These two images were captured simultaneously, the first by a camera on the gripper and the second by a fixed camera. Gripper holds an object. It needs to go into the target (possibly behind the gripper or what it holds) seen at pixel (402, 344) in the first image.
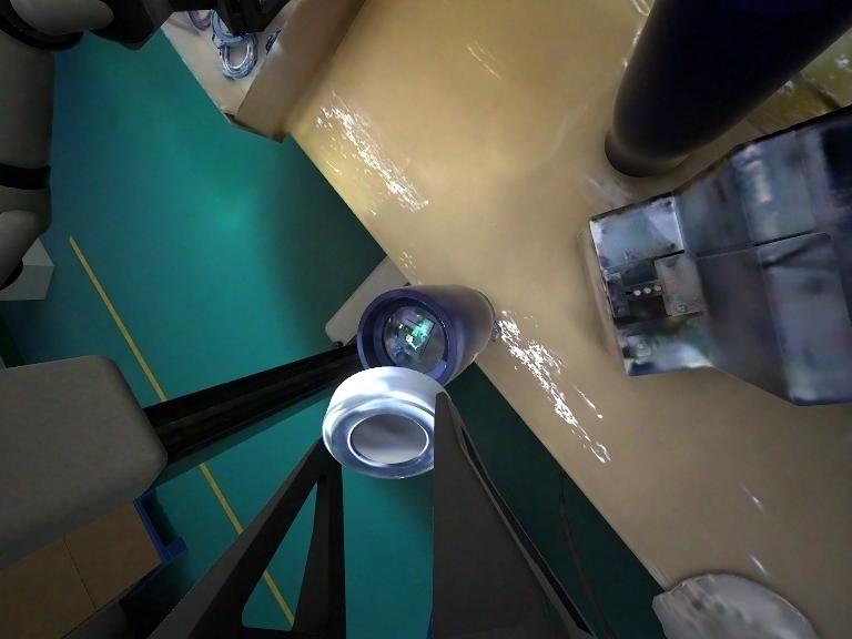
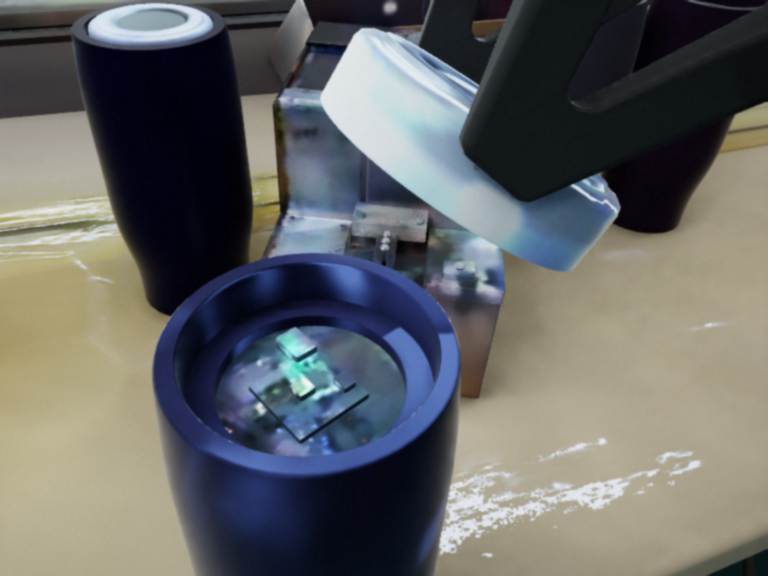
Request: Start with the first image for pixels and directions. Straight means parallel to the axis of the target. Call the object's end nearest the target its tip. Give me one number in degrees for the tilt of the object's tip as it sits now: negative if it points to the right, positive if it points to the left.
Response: +21°

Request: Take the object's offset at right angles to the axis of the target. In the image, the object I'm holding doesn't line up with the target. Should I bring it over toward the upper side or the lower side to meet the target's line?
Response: upper

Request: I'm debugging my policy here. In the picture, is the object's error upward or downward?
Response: Downward

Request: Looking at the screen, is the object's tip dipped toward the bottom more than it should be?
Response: No

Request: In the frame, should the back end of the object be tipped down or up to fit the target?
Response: up

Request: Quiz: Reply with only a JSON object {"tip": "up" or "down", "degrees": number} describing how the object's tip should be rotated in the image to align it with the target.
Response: {"tip": "down", "degrees": 22}

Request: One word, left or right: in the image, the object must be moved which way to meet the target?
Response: left
